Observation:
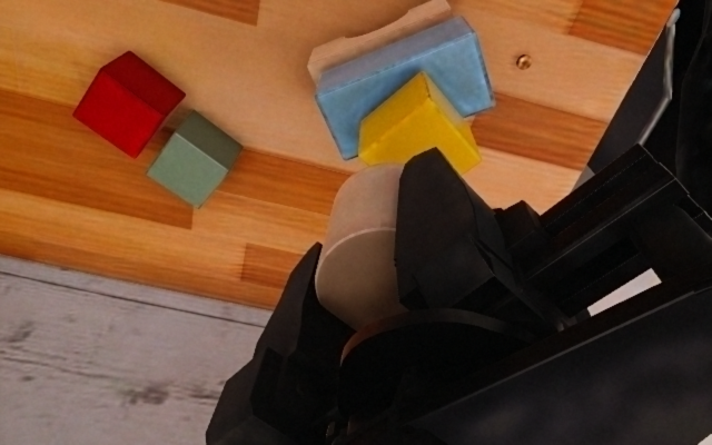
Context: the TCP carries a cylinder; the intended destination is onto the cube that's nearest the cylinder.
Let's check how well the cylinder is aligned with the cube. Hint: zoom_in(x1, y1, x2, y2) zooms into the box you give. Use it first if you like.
zoom_in(270, 0, 690, 420)
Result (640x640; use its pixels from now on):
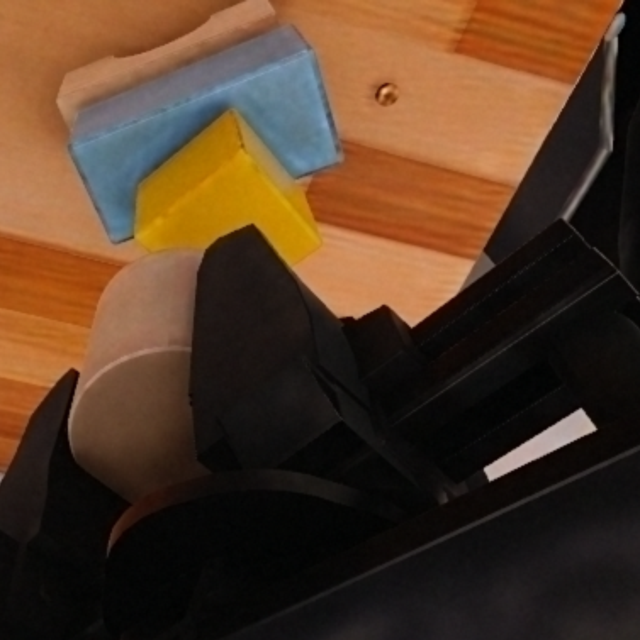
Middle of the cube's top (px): [228, 242]
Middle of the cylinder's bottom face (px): [184, 325]
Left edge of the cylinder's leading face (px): [96, 333]
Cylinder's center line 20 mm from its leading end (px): [181, 395]
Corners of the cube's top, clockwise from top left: [131, 238], [243, 148], [326, 246], [216, 324]
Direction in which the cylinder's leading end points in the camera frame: [0.08, -0.52, 0.85]
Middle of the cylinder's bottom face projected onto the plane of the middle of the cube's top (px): [179, 222]
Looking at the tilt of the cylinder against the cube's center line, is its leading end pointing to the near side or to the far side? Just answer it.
Far side
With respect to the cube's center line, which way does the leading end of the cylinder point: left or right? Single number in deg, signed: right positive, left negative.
2
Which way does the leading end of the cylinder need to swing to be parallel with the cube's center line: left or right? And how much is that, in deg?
Left, 2 degrees
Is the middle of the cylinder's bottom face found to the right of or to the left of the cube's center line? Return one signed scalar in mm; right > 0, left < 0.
-10
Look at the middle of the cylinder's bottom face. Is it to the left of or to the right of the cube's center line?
Left
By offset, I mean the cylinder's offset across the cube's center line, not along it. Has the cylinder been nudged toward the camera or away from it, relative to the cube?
Toward it
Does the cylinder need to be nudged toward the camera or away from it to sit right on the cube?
Away from it
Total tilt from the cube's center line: 3 degrees
